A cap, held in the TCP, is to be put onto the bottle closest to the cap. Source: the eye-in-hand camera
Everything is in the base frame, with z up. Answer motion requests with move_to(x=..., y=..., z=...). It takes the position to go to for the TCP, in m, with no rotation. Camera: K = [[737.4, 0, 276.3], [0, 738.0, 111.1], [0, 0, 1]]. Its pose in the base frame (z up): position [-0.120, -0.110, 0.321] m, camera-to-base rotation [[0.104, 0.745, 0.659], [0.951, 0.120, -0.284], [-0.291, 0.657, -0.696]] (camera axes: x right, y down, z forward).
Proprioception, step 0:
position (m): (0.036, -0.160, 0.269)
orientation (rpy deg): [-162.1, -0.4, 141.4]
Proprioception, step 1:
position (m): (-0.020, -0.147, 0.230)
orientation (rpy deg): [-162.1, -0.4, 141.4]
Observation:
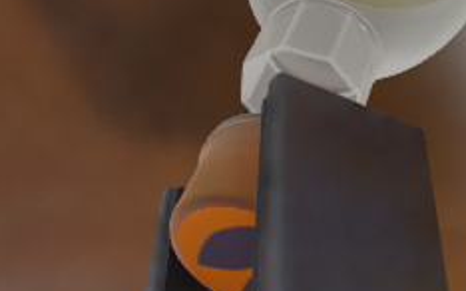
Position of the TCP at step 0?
(0.036, -0.160, 0.269)
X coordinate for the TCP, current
-0.020
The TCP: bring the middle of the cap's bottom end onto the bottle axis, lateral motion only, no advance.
move_to(x=-0.018, y=-0.152, z=0.230)
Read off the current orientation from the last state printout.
[-162.1, -0.4, 141.4]
